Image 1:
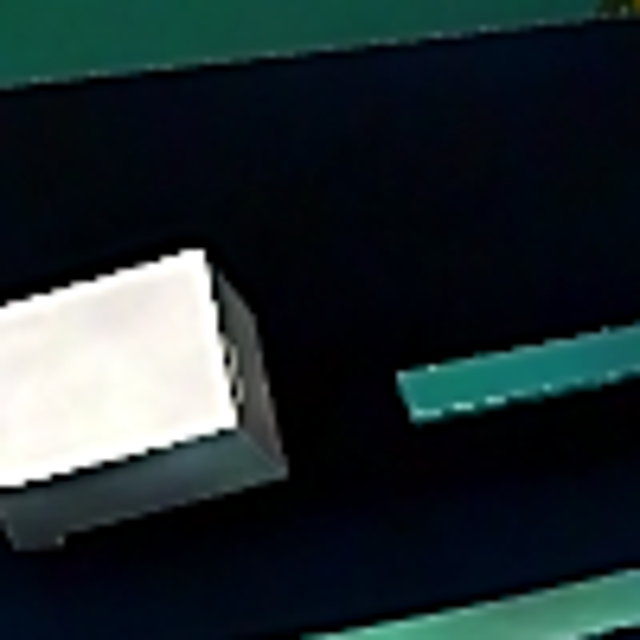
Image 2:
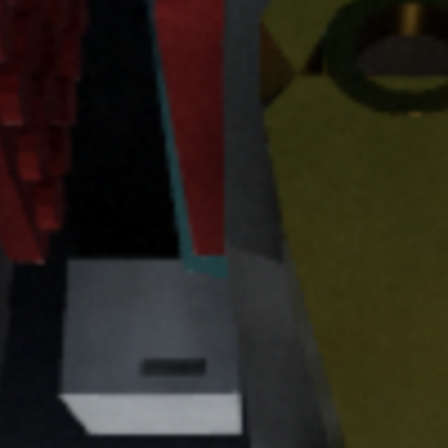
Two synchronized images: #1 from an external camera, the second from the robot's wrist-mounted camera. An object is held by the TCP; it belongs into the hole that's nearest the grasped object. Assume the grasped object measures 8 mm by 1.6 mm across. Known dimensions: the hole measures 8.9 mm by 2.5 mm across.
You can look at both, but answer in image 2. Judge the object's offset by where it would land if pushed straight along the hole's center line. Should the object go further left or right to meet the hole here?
left

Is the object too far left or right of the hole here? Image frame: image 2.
right

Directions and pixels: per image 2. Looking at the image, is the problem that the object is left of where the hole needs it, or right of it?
It's right of it.

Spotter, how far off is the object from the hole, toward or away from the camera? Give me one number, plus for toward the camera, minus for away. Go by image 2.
-7.6 mm

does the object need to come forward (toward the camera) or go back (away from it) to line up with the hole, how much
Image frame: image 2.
forward, 7.6 mm

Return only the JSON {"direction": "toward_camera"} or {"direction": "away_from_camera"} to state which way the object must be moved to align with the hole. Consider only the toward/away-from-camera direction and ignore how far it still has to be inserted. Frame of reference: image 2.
{"direction": "toward_camera"}

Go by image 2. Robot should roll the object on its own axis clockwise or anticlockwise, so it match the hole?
anticlockwise

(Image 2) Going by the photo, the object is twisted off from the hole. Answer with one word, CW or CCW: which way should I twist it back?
CCW

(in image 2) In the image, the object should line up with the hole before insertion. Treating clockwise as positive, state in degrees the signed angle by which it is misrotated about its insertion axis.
+18.9°

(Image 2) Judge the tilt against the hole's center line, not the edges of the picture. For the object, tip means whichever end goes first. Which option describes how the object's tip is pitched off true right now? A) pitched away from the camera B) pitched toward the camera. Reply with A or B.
B

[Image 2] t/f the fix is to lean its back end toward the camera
true

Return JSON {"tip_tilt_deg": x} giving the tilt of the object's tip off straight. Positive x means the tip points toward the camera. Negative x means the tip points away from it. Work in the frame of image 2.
{"tip_tilt_deg": 20.6}
